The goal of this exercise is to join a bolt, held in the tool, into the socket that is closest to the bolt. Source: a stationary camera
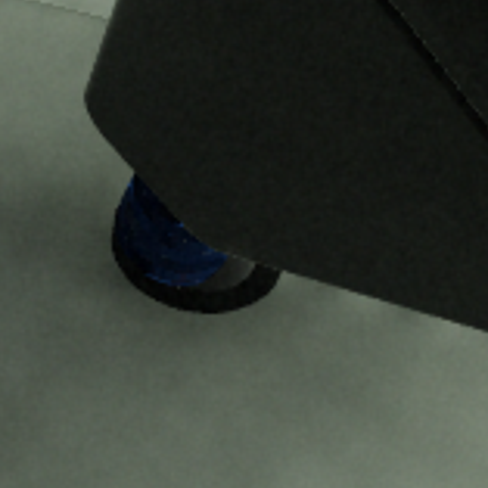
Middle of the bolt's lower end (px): (170, 236)
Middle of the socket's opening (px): (199, 246)
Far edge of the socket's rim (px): (206, 205)
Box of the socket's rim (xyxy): [140, 204, 256, 291]
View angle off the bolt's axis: 33.4 degrees
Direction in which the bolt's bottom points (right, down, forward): [-0.45, 0.40, 0.80]
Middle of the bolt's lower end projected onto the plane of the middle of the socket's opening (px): (161, 292)
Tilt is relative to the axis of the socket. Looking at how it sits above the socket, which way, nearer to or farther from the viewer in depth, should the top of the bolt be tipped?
Away from the viewer
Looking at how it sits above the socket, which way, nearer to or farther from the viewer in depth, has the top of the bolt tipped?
Toward the viewer
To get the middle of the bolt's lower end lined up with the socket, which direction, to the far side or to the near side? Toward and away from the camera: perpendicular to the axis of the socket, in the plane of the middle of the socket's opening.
Far side
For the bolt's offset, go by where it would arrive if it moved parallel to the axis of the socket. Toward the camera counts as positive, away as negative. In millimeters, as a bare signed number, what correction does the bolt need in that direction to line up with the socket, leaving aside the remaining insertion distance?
-5.2
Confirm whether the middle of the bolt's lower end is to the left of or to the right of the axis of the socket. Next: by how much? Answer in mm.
2.1 mm left
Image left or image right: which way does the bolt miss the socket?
Image left
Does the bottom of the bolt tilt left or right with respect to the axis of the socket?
Left
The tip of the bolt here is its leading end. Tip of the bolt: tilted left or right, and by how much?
Left by 10.5°
